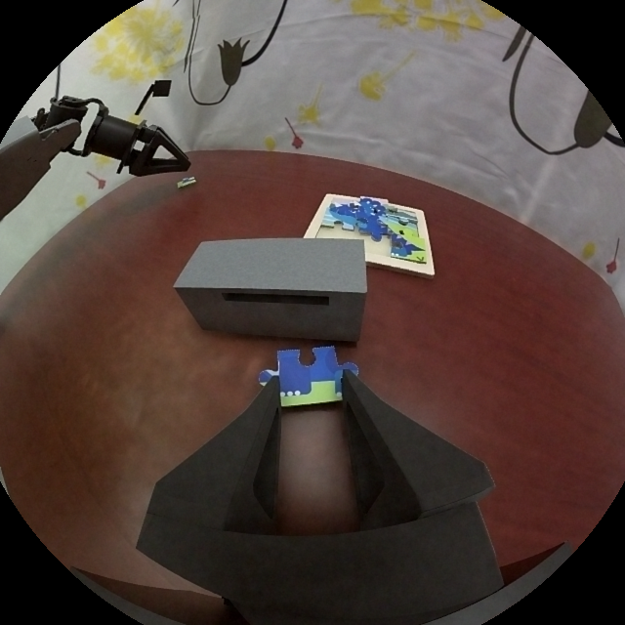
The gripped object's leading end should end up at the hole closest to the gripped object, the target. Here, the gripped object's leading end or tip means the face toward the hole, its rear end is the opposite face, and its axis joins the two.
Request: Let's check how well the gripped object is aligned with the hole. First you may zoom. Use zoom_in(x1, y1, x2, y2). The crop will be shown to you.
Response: zoom_in(190, 230, 480, 520)
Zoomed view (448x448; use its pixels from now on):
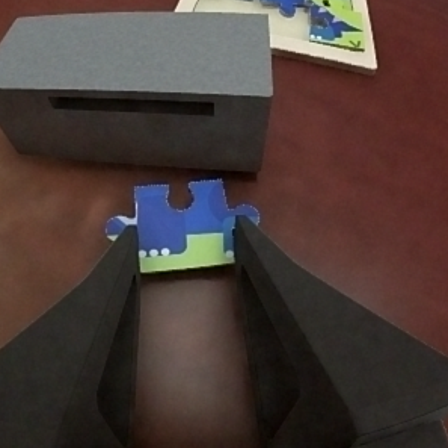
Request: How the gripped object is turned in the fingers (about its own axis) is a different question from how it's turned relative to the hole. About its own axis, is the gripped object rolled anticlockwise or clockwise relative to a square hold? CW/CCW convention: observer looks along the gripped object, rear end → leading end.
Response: clockwise
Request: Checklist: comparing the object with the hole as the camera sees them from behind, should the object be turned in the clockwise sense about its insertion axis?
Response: No
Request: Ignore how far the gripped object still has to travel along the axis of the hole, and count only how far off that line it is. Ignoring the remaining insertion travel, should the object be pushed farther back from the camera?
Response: No.
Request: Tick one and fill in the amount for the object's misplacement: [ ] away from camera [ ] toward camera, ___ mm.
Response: Away from camera, 21.7 mm
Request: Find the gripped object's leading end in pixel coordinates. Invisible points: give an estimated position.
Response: (178, 185)
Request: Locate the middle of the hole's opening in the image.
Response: (127, 105)
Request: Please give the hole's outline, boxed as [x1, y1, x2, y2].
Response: [47, 96, 214, 116]
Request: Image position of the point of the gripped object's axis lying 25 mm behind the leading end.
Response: (187, 255)
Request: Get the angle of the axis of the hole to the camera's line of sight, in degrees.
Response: 51 degrees
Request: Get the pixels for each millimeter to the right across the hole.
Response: 3.3
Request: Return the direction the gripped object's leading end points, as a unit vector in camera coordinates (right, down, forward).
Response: [-0.13, -0.79, 0.60]
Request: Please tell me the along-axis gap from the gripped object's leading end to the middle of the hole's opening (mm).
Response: 11.3 mm
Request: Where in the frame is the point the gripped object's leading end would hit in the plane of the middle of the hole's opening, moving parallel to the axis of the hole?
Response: (182, 157)
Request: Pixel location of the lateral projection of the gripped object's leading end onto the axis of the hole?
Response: (118, 135)
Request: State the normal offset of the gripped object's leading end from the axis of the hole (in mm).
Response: 30.3 mm
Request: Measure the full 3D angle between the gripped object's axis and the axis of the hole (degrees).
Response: 14 degrees
